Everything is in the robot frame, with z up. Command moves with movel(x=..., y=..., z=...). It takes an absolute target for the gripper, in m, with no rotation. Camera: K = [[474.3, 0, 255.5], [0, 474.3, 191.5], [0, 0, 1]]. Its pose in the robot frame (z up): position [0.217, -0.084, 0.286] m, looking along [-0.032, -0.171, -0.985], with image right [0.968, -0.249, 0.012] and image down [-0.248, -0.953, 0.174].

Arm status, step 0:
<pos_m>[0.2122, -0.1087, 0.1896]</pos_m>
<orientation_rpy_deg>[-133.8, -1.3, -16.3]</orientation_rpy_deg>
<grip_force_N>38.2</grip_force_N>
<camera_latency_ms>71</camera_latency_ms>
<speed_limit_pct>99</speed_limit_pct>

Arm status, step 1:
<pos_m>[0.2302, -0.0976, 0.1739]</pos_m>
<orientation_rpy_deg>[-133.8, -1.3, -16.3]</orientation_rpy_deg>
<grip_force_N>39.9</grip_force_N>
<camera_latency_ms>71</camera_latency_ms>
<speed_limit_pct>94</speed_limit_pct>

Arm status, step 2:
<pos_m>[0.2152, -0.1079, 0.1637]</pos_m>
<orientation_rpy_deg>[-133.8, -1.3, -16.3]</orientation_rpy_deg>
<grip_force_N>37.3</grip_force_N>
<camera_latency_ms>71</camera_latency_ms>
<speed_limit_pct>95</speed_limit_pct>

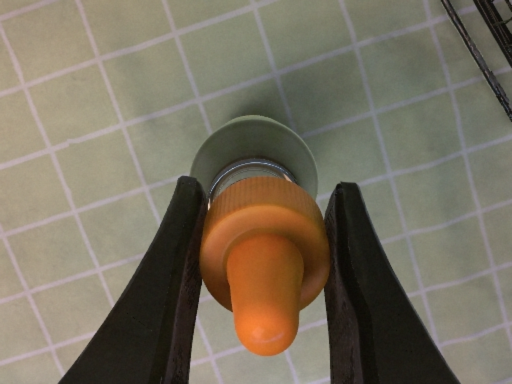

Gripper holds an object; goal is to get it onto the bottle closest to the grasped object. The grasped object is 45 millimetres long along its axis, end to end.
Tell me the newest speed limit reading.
95%

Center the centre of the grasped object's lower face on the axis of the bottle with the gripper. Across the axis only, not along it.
movel(x=0.2131, y=-0.1075, z=0.1637)

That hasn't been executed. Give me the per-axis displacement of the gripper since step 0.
[0.0030, 0.0008, -0.0259]
